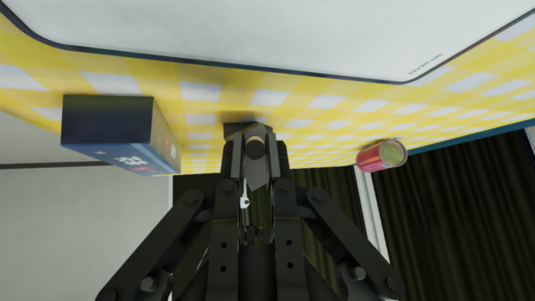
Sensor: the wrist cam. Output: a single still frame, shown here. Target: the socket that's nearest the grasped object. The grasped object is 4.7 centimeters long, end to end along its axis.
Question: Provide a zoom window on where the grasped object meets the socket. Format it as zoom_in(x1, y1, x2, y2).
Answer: zoom_in(210, 110, 310, 210)
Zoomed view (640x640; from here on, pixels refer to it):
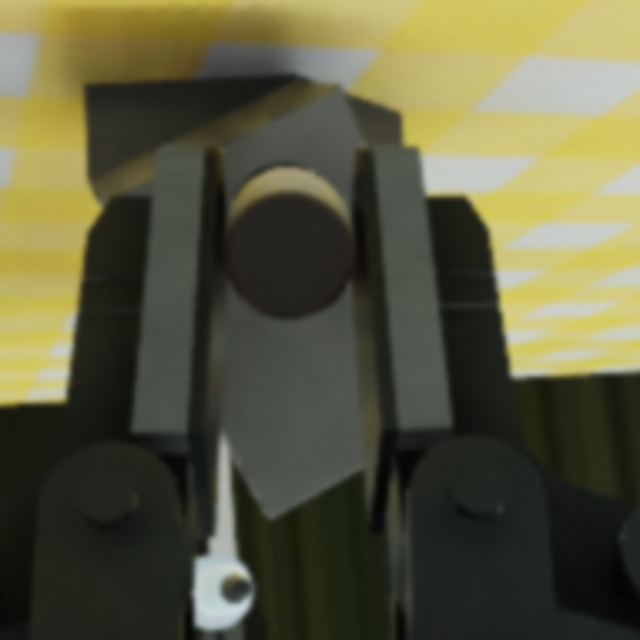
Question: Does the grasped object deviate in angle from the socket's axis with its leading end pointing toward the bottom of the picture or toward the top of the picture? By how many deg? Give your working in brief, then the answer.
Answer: Leading end at (287, 223)
30 mm back along its center line: (288, 240)
If it were straight, that would be at (343, 255)
The difference has a component of 15.9 px toward the top of the picture
At about 8.63 px/mm, that's 15.9 / 8.63 = 1.8 mm
Its rear end leans asin(1.8 / 30) = 3° that way, so its leading end points toward the bottom of the picture
Answer: 3 degrees down
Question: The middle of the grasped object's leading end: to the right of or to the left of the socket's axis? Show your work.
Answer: Leading end at (287, 223), socket at (285, 218)
Gap along the axis ≈ 16.8 mm
Pushed straight in, it lands at (263, 209)
Its miss has a component of 21.5 px to the left
Scale that way ≈ 6.59 px/mm
Offset = 21.5 / 6.59 = 3.3 mm
Answer: Left
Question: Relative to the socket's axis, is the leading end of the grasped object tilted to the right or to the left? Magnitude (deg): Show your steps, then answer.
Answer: Leading end at (287, 223)
30 mm back along its center line: (288, 240)
If it were straight, that would be at (343, 255)
The difference has a component of 53.6 px to the left
At about 8.54 px/mm, that's 53.6 / 8.54 = 6.3 mm
Its rear end leans asin(6.3 / 30) = 12° that way, so its leading end points to the right
Answer: 12 degrees right
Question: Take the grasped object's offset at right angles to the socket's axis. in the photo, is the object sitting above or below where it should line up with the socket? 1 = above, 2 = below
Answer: 1
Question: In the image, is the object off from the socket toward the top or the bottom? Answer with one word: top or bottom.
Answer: top
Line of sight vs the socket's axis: 14 degrees
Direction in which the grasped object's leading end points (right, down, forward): [-0.06, -0.09, 0.99]
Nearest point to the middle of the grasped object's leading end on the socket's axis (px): (310, 232)
